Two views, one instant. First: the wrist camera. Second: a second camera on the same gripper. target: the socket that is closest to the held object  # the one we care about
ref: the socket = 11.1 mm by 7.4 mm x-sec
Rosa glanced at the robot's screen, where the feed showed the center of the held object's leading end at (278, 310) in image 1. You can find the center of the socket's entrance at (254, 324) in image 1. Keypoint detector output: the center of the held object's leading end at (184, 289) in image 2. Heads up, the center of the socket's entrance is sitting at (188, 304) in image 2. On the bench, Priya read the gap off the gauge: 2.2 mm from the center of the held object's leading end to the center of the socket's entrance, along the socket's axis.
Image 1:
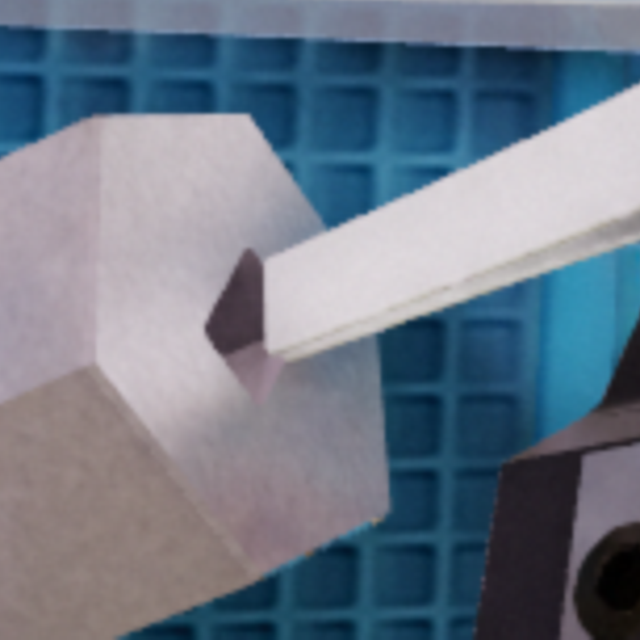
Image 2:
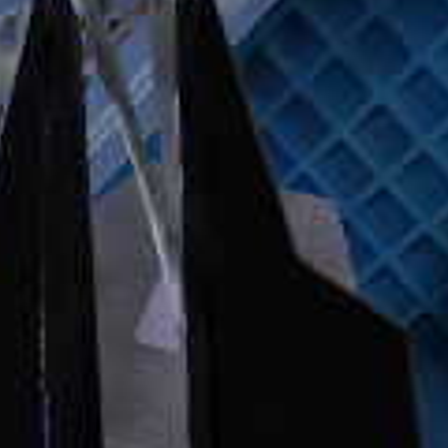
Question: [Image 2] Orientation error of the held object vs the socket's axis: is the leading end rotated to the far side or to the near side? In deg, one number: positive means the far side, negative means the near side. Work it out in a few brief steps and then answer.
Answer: If it were straight, the held object would be seen about 35° from end-on
It's seen about 31° from end-on
Its rear end leans 35 - 31 = 4° to the near side, so its leading end points to the far side
So: 4
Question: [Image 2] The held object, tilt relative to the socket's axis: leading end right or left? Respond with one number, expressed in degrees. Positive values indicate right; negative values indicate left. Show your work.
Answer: Leading end at (184, 289)
30 mm back along its center line: (148, 99)
If it were straight, that would be at (163, 78)
The difference has a component of 17.2 px left
At about 12.48 px/mm, that's 17.2 / 12.48 = 1.4 mm
Its rear end leans asin(1.4 / 30) = 3° that way, so its leading end points right
So: 3
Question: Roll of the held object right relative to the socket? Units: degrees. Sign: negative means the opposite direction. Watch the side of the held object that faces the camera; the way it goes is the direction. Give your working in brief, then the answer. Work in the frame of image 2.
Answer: Across its leading end, its midline runs from (169, 293) to (199, 286)
Matched to the socket, that would run from (169, 286) to (199, 293)
So it's rolled about 33° right
So: 33
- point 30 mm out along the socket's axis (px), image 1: (622, 167)
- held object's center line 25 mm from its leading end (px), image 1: (577, 189)
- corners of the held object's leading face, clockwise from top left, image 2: (160, 261), (189, 254), (209, 318), (178, 326)
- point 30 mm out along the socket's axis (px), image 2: (167, 98)
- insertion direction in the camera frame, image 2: [0.14, 0.57, 0.81]
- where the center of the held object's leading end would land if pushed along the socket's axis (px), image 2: (185, 302)
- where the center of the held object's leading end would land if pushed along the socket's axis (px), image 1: (252, 321)
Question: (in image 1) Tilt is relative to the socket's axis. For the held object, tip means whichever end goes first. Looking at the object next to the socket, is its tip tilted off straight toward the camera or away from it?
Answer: Its tip is tilted off away from the camera.
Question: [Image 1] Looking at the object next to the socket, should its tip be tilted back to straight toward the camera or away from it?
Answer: Its tip should be tilted back toward the camera.
